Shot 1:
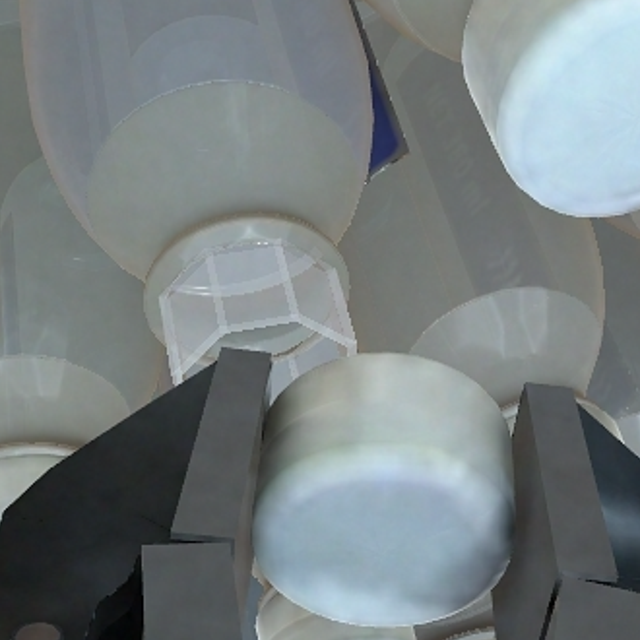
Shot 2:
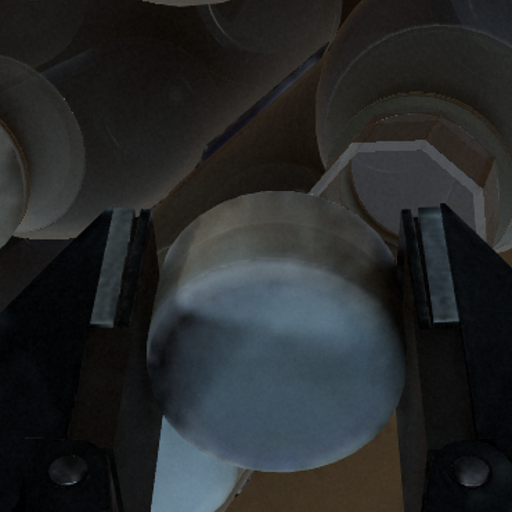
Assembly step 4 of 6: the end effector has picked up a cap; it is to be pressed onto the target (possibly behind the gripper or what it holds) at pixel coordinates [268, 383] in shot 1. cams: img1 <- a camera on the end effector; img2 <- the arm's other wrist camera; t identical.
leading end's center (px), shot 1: [386, 447]
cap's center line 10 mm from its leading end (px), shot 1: [384, 504]
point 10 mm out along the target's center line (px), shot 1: [281, 439]
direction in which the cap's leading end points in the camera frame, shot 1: [0.00, -0.72, 0.69]
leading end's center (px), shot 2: [280, 295]
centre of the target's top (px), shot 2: [397, 225]
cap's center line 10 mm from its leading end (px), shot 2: [277, 339]
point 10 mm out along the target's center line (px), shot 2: [382, 252]
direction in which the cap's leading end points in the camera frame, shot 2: [0.03, -0.48, 0.88]
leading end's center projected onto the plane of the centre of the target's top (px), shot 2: [313, 247]
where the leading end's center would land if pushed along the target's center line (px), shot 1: [358, 351]
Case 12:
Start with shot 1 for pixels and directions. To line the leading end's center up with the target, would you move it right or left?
left
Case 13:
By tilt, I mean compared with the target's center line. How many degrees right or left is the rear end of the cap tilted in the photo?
13° left.
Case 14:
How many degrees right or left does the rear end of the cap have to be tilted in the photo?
13° right.
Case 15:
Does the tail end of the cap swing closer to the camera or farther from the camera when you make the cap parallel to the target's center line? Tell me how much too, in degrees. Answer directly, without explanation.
11° farther
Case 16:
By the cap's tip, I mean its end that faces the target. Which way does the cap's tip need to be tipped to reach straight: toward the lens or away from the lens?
Toward the lens, by 11°.
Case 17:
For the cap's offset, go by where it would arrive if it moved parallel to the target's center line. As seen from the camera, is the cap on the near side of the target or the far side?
near
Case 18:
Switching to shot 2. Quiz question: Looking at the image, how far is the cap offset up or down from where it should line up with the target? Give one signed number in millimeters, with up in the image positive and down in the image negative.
-4.9 mm
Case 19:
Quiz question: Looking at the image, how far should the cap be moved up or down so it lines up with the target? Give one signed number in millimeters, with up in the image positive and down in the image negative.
+4.9 mm
